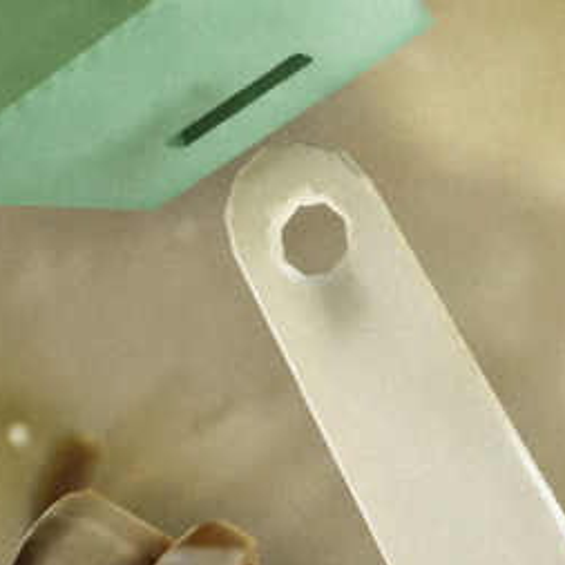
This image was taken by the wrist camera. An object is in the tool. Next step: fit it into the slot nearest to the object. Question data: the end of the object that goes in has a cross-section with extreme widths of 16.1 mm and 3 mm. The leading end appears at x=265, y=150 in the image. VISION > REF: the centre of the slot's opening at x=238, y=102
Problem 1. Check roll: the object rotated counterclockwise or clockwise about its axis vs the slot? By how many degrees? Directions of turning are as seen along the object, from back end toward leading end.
clockwise, 7°
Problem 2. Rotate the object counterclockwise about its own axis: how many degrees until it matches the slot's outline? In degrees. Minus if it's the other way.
+7
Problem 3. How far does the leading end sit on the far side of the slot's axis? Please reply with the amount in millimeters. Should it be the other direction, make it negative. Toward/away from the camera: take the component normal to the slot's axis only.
-12.1
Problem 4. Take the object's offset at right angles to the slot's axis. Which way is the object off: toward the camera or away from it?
Toward the camera, 12.1 mm.
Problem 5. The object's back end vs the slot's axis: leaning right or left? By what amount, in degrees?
left, 1°
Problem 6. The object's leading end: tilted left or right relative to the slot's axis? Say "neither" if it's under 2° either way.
neither
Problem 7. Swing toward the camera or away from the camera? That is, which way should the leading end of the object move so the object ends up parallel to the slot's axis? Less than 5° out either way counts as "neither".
neither
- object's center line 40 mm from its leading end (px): x=463, y=518
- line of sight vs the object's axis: 75°
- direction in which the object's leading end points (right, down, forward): [-0.47, -0.88, 0.07]
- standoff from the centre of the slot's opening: 9.3 mm
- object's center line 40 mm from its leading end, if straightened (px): x=467, y=516
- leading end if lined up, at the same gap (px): x=279, y=176
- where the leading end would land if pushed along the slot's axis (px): x=220, y=67
